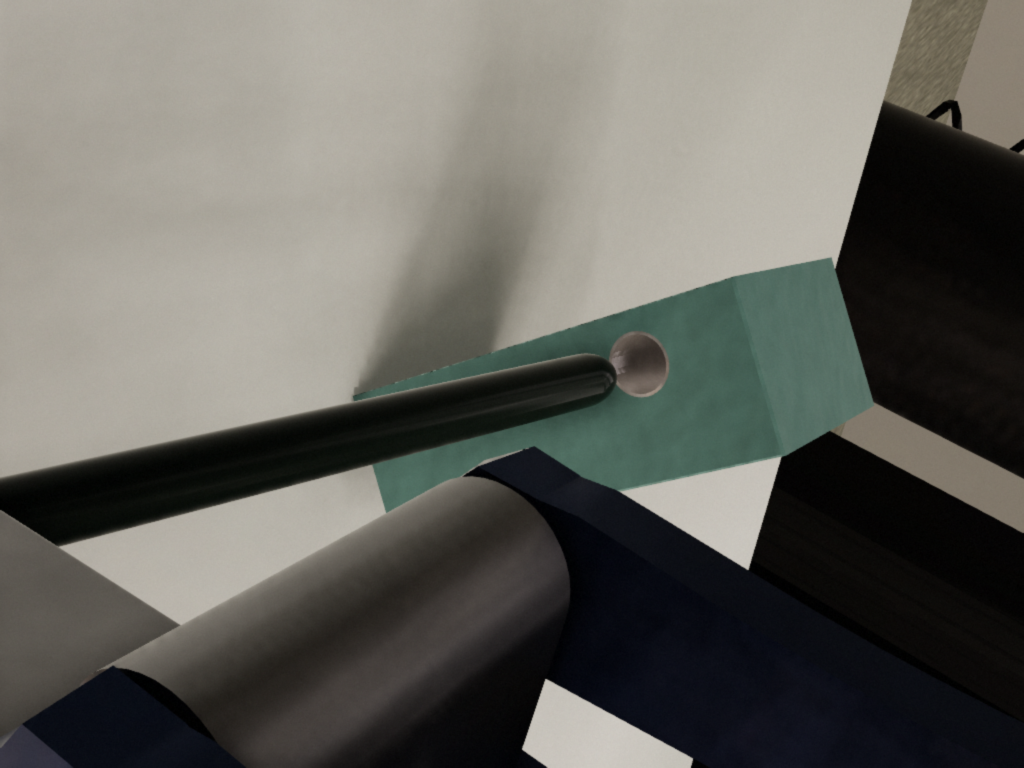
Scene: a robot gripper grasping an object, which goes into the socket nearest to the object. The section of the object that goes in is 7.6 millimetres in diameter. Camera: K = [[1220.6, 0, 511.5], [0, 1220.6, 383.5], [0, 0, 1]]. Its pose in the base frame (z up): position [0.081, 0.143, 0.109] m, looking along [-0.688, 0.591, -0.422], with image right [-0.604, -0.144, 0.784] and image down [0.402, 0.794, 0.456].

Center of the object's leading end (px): [609, 374]
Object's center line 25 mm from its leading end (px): [493, 401]
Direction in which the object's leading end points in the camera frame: [0.65, -0.15, 0.74]
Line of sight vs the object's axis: 37 degrees
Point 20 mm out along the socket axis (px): [571, 384]
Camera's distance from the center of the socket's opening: 17.9 cm
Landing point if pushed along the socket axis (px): [626, 369]
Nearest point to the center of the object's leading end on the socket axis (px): [621, 369]
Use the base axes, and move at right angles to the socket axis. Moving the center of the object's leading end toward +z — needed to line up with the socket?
Yes
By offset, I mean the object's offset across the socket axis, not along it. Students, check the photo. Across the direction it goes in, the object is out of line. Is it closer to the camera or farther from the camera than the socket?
Farther
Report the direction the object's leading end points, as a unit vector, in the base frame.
[-0.96, 0.23, 0.13]
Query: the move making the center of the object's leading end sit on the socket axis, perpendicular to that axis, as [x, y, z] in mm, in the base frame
[-0.5, -1.5, 1.4]
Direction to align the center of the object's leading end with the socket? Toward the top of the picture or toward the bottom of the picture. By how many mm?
0.2 mm up
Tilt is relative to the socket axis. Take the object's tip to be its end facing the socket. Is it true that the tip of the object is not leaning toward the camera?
No
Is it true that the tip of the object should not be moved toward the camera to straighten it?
Yes
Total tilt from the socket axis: 8 degrees
